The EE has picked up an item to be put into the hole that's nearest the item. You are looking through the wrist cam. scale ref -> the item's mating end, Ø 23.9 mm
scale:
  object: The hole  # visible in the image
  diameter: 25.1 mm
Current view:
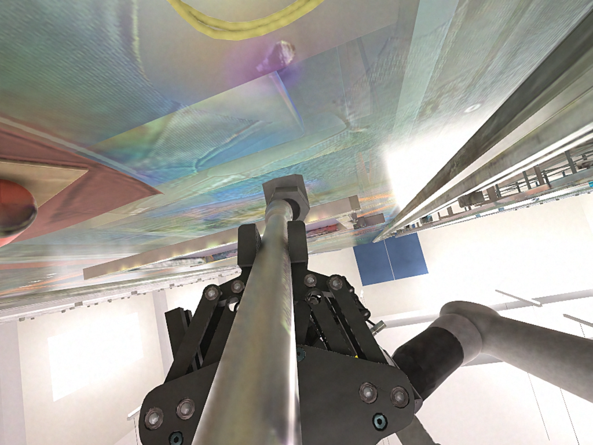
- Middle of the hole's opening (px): (287, 210)
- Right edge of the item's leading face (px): (292, 213)
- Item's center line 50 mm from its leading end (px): (278, 221)
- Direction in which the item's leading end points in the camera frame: [-0.04, -0.19, 0.98]
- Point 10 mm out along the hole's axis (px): (287, 214)
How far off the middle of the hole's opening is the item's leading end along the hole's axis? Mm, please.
Can't tell exactly from this far: roughly 1 to 29 mm. A closer look would help.
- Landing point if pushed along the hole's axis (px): (279, 209)
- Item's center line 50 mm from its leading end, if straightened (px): (276, 232)
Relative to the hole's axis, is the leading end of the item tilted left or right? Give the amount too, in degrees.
Left, 1°
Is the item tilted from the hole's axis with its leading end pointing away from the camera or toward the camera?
Away
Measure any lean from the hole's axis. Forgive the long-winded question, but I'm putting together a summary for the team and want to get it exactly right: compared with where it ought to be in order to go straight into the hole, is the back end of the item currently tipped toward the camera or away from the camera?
Toward
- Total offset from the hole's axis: 7.6 mm
